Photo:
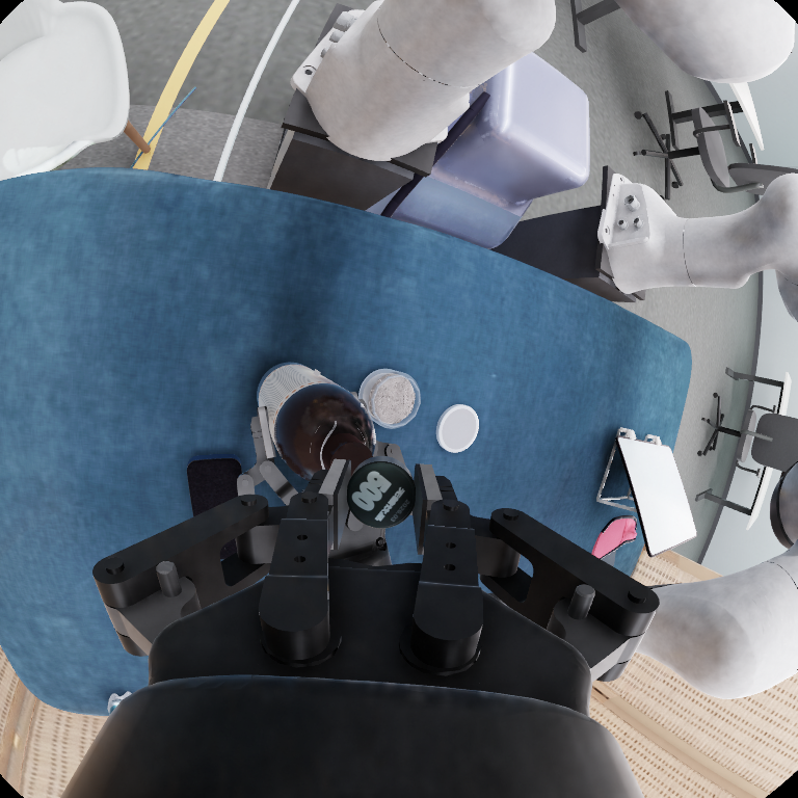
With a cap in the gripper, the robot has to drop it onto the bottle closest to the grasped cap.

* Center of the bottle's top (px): (352, 463)
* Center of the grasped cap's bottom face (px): (381, 487)
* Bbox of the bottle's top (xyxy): [330, 441, 373, 484]
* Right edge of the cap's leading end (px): (413, 483)
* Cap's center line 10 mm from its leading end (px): (381, 492)
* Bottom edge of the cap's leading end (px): (382, 517)
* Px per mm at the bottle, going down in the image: 1.8
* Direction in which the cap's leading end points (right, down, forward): [-0.03, 0.00, 1.00]
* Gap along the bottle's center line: 3.74 cm
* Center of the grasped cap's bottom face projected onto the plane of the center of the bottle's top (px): (352, 458)
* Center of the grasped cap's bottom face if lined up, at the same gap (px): (381, 493)
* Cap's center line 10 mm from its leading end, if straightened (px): (391, 496)
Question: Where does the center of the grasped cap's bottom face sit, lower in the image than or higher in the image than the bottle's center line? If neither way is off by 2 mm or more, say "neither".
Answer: Higher
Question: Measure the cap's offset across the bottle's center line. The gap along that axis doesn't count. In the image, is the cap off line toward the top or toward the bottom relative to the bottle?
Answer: Toward the top
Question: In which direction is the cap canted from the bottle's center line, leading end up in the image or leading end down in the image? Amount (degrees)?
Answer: 12.7° down
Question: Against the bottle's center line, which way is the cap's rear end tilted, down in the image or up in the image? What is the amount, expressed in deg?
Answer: 12.7° up
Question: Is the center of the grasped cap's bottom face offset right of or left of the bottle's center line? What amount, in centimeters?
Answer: 0.05 cm right
